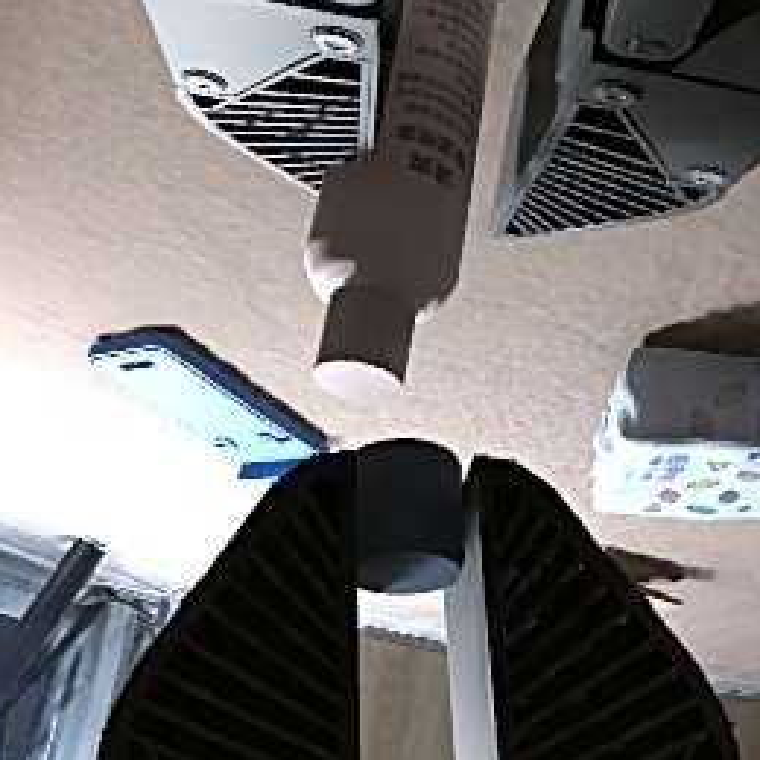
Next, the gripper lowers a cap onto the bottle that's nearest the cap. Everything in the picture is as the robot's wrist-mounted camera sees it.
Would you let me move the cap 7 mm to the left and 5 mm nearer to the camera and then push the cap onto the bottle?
Not yet. Tilt the cap's back end 10 degrees to the left and 9 degrees further from the camera, pivoting on its leading end. Then make that move, and push it straight on.
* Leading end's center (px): (400, 465)
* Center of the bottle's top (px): (357, 383)
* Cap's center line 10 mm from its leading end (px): (403, 537)
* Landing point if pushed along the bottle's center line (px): (410, 408)
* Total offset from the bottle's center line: 9 mm
